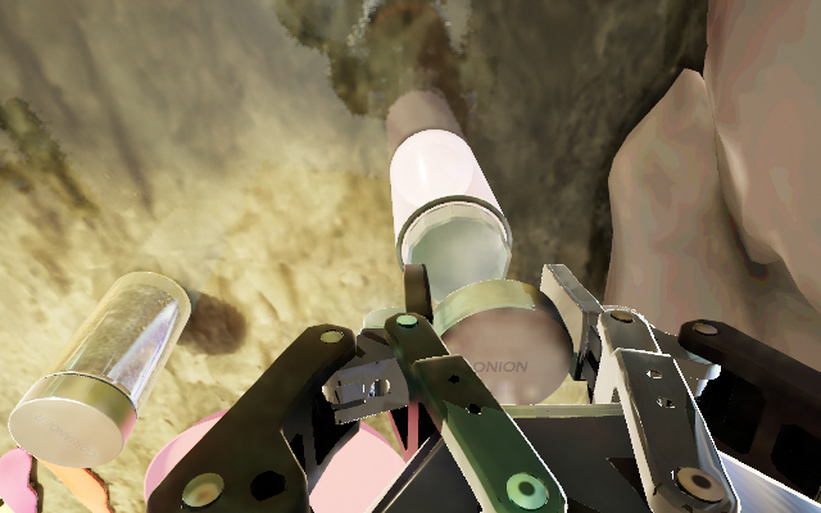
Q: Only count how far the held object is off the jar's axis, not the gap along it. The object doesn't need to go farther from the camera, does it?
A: No, it doesn't.
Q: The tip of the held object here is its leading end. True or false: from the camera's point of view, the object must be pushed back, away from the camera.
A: False
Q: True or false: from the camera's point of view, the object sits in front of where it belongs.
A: False
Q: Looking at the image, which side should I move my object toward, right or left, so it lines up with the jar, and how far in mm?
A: Left, 3.4 mm
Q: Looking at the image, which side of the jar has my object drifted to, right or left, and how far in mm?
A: Right, 3.4 mm
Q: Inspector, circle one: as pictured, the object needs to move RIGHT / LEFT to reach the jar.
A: Left
